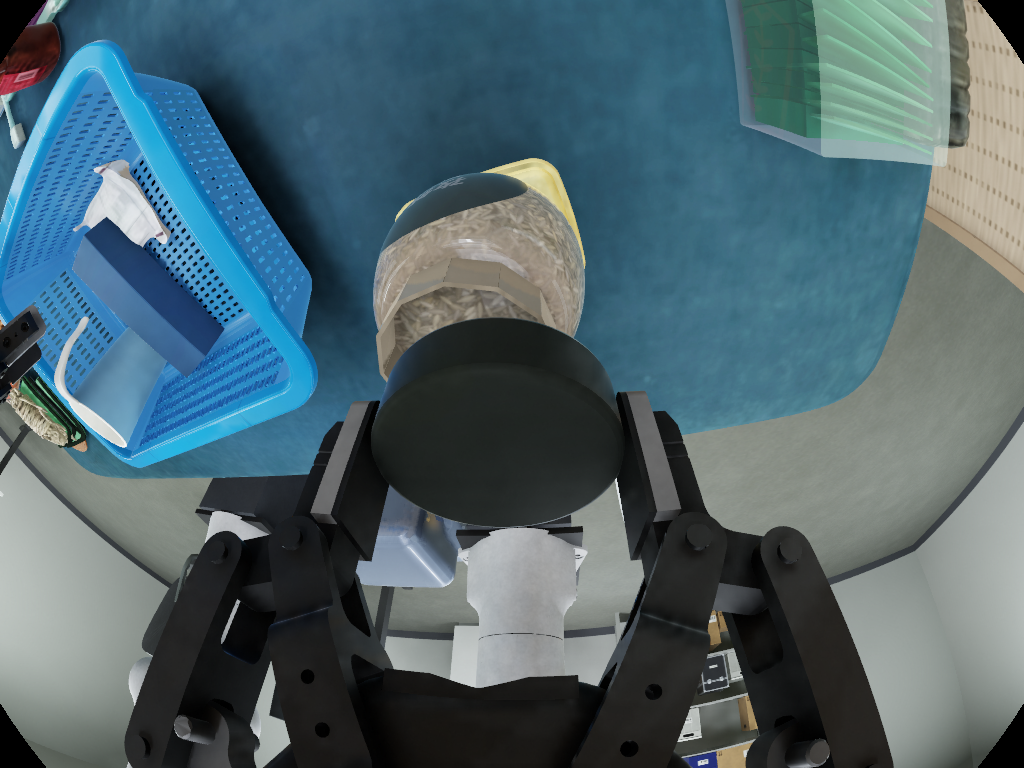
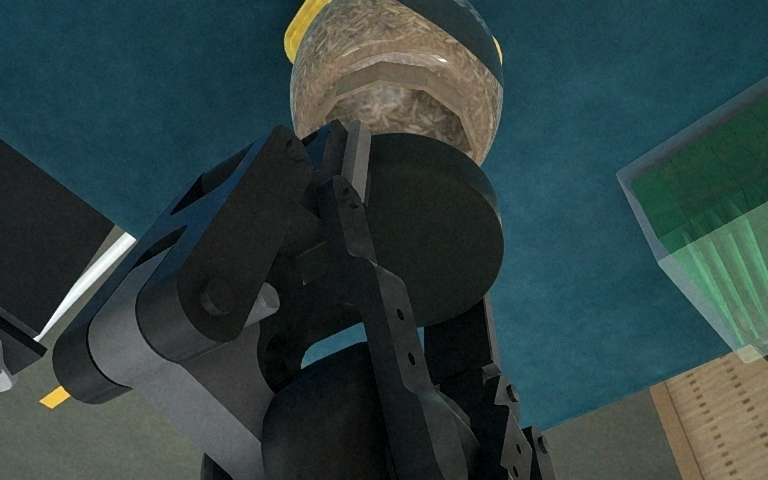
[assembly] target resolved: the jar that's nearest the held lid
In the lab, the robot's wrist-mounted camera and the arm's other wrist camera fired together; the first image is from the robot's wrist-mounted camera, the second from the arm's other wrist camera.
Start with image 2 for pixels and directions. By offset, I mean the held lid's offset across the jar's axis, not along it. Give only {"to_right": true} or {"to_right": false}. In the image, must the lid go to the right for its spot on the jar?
{"to_right": false}
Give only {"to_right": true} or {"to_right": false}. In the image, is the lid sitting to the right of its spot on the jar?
{"to_right": true}
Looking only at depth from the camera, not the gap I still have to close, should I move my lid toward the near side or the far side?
Toward the near side.
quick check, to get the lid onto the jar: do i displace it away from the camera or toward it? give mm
toward the camera, 11.0 mm
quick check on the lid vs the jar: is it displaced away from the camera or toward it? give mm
away from the camera, 11.0 mm
